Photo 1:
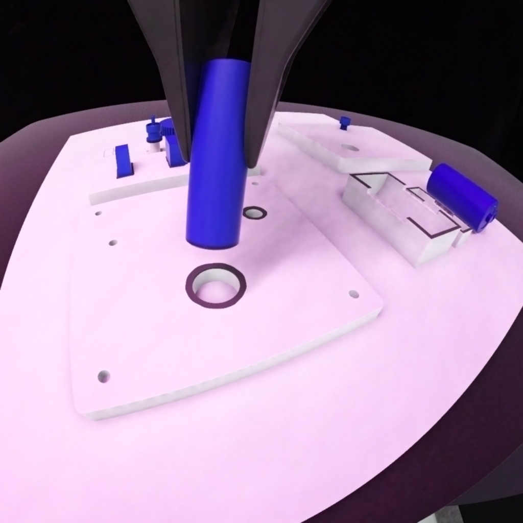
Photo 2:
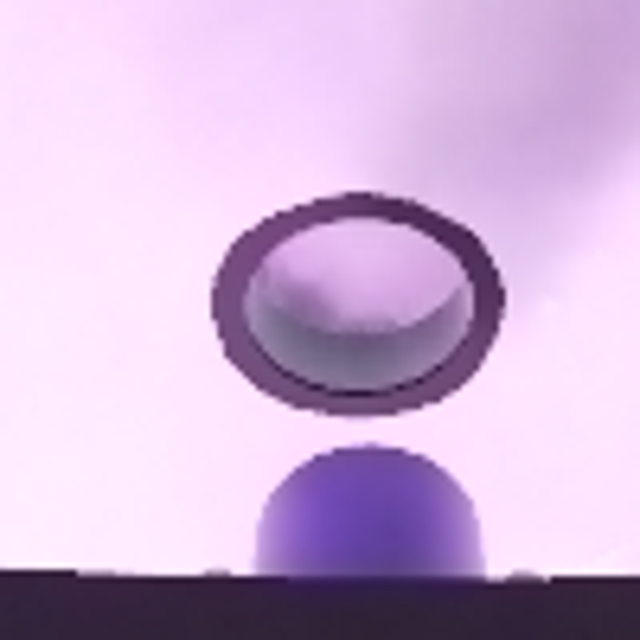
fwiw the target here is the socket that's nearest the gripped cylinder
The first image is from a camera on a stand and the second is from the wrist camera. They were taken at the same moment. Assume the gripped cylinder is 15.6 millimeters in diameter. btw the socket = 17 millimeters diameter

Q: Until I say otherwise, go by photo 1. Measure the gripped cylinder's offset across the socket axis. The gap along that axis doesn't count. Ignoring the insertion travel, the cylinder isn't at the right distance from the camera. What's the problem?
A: It's too close to the camera.

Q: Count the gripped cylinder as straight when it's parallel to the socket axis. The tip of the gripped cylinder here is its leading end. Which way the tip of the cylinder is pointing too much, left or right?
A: It points too much to the left.

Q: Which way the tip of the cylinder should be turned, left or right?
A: It should be turned to the right.

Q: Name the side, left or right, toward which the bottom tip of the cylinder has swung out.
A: left

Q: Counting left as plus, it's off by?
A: 0.7 mm

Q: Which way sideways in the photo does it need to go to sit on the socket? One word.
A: right

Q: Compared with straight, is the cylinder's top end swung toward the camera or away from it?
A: The top end is swung away from the camera.

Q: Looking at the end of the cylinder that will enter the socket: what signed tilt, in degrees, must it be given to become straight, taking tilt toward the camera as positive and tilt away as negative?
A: -20°
